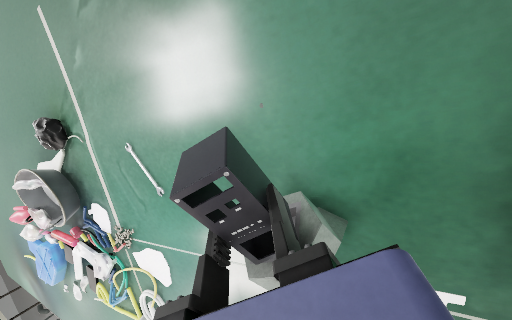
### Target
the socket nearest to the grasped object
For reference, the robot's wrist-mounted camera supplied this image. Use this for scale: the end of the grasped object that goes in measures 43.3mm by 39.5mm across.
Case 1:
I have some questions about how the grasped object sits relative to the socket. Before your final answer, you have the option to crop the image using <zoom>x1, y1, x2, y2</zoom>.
<zoom>90, 110, 300, 320</zoom>
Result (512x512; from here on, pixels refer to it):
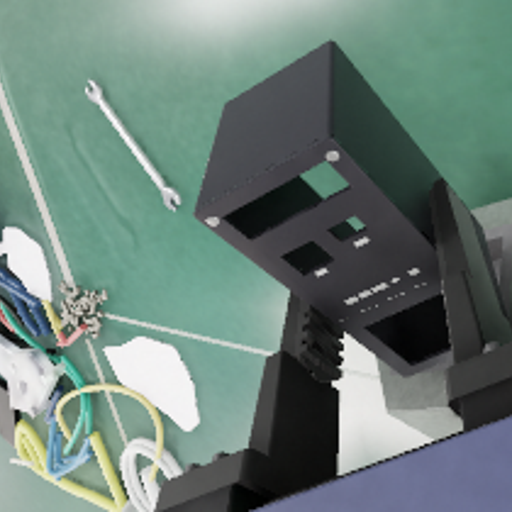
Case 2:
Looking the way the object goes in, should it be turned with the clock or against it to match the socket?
With it
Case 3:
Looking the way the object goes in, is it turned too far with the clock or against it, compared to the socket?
Against it
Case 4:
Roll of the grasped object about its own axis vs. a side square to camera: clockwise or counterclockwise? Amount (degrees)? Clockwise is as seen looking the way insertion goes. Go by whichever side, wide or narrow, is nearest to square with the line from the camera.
clockwise, 29°
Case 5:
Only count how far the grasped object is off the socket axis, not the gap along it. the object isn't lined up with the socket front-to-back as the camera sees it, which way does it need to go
back, away from the camera
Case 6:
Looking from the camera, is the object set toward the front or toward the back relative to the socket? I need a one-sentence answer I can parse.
It is set toward the front.
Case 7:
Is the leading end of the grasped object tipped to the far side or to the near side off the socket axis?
far side
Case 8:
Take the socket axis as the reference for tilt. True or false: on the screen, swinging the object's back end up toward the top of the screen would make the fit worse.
True
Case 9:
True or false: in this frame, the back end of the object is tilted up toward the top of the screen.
True
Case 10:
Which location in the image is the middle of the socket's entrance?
(453, 297)
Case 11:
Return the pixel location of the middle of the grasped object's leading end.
(447, 299)
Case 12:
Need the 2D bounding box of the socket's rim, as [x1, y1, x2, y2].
[401, 236, 503, 360]
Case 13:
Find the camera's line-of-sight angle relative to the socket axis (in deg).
47°
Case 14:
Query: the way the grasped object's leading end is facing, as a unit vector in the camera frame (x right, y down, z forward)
[0.51, 0.65, 0.56]
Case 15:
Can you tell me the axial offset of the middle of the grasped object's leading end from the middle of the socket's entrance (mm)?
19.4 mm
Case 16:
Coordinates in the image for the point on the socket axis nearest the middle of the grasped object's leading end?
(423, 273)
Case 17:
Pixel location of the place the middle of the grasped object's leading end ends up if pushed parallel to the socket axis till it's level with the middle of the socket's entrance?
(478, 323)
